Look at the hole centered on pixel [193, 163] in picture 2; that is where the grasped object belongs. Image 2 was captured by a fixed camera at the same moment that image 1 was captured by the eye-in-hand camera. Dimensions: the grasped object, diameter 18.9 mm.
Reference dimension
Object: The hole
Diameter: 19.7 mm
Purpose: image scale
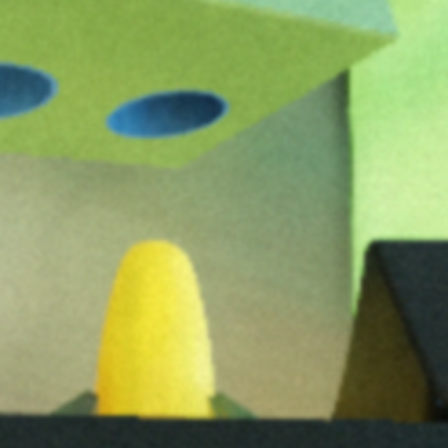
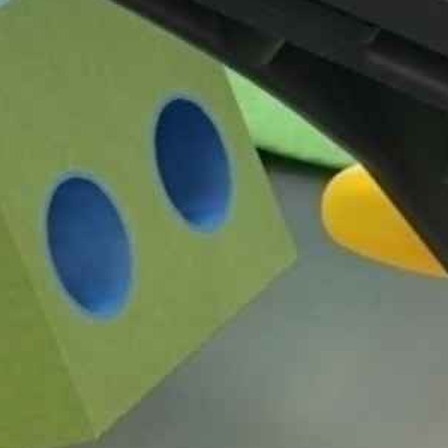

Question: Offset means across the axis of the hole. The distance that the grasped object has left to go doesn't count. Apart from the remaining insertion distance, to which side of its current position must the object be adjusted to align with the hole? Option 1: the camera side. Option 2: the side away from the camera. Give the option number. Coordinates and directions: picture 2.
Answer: 1
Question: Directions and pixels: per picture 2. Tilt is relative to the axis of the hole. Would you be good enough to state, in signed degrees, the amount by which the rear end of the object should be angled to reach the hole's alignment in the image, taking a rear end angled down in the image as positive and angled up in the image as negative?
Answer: -16°
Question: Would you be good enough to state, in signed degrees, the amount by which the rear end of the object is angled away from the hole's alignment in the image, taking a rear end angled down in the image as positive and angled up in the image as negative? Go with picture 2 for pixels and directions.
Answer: +16°
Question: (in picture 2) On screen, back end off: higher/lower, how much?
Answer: Lower, 16°
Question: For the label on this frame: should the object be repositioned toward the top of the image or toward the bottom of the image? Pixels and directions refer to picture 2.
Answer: Top
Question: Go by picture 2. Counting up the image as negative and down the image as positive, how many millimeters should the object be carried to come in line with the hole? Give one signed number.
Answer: -11.0 mm
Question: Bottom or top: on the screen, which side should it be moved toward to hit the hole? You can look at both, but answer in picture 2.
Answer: top
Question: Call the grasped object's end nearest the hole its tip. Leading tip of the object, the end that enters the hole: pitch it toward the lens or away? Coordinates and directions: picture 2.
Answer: Away
